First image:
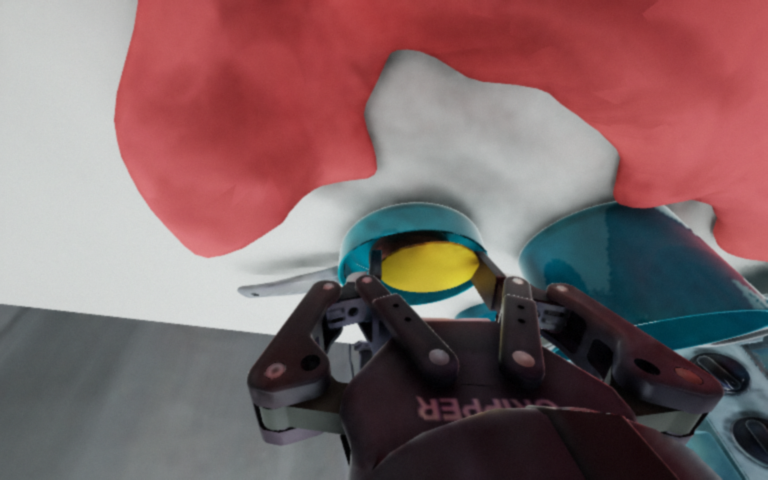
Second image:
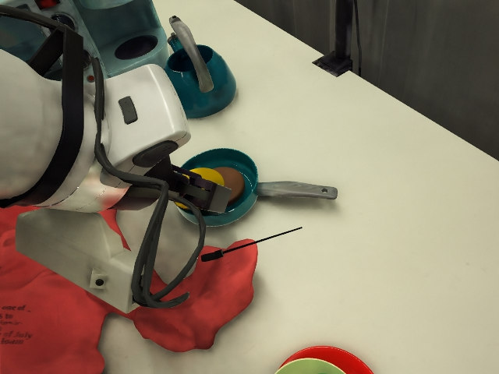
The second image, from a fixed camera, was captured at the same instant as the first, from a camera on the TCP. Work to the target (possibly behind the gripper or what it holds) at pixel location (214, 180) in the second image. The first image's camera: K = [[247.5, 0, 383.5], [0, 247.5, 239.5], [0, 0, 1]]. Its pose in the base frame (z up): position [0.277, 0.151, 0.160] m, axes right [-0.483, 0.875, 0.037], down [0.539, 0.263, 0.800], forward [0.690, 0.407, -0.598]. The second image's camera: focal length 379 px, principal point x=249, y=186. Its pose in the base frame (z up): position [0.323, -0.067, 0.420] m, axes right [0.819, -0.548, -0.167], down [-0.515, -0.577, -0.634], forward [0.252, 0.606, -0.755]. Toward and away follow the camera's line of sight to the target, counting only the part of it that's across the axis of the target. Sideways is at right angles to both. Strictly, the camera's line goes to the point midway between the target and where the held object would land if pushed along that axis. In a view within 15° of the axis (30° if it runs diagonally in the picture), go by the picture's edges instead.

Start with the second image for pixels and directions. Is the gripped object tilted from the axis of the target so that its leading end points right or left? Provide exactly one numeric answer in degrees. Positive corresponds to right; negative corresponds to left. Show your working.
Leading end at x=197, y=188
10 mm back along its center line: x=196, y=183
If it were straight, that would be at x=195, y=183
The difference has a component of 0.4 px right
At about 0.83 px/mm, that's 0.4 / 0.83 = 0.5 mm
Its tail end leans asin(0.5 / 10) = 3° that way, so its leading end points left
Final answer: -3
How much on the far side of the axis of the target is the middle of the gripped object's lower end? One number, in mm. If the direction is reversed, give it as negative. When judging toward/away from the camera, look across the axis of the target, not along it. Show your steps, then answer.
The second image: leading end at x=197, y=188, target at x=214, y=180
The first image: leading end at x=427, y=268, target at x=411, y=276
Let g be the gap along the axis, d the offset away from the second image's camera, and s the offset to the right in the second image
s ≈ -22.7 mm
In the second image it looks -3.0 mm out along the axis: 0.69 g + 0.72 d + 0.02 s = -3.0
In the first image it looks 10.7 mm across the axis (right is positive): 0.63 d - 0.77 s = 10.7
Solving: g = 7.5 mm, d = -10.8 mm
Final answer: -10.8
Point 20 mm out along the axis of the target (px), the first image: x=414, y=300
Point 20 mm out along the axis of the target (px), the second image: x=210, y=169
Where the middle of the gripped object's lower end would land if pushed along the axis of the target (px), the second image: x=199, y=192
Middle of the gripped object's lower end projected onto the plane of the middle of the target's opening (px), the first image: x=425, y=258
